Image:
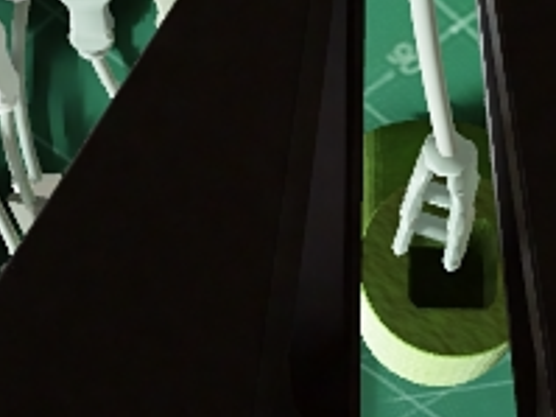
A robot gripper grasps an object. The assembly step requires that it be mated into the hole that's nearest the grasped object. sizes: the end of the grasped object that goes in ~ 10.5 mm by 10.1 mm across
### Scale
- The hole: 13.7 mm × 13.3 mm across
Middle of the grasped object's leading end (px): [432, 238]
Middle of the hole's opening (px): [453, 263]
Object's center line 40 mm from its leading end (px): [466, 128]
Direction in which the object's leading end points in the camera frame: [-0.03, 0.37, 0.93]

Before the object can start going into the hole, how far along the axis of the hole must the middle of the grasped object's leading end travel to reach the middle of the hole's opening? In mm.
Unclear when looking along the axis: roughly 0 to 19 mm. A look from the side would settle it.
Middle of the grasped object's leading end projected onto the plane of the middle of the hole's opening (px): [428, 252]

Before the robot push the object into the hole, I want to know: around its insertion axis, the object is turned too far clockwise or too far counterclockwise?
Too far clockwise

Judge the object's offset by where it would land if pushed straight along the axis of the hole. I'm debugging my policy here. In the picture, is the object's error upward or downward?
Upward

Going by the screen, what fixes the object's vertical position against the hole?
Bring it lower

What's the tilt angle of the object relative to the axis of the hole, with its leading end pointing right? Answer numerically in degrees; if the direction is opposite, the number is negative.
-3

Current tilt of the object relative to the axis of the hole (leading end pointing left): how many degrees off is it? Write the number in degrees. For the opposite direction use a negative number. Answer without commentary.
3

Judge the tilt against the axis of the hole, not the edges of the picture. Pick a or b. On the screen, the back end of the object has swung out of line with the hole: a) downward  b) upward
b

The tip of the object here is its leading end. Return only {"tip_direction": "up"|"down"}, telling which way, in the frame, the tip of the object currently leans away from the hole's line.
{"tip_direction": "down"}
